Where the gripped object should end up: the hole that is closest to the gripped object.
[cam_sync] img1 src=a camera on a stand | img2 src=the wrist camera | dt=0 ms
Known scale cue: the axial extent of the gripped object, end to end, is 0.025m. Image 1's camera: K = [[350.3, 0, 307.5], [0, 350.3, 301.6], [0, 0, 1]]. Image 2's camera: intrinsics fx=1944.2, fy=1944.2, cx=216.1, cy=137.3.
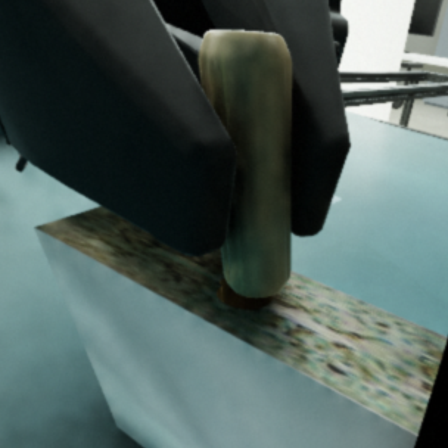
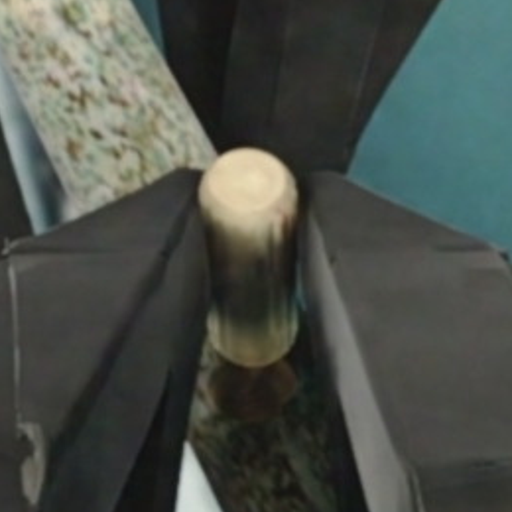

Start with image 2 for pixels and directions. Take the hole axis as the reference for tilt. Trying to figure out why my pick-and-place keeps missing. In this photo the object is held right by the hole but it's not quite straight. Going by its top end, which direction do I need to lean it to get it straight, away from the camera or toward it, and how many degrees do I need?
Away from the camera, 6°

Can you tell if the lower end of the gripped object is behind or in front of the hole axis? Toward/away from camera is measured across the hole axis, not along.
Behind

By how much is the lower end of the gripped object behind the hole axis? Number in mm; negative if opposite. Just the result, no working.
3.1

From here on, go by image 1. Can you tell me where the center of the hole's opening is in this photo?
(246, 290)

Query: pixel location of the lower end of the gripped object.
(258, 285)

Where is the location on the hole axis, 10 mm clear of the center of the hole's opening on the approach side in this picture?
(246, 220)

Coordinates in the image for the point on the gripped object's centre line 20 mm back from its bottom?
(248, 97)

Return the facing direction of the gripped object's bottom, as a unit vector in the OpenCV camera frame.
[-0.03, 0.83, 0.56]

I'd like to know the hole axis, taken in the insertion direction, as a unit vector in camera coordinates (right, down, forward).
[-0.10, 0.78, 0.62]

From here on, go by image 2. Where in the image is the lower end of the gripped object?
(252, 338)

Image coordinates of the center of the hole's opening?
(253, 384)

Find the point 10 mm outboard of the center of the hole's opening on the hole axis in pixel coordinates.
(250, 316)

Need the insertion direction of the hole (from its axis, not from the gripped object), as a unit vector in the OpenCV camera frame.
[0.05, 0.69, 0.73]

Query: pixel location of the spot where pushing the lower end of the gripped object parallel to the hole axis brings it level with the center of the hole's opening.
(253, 356)

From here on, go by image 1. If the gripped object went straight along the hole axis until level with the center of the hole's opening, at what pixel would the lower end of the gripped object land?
(258, 303)
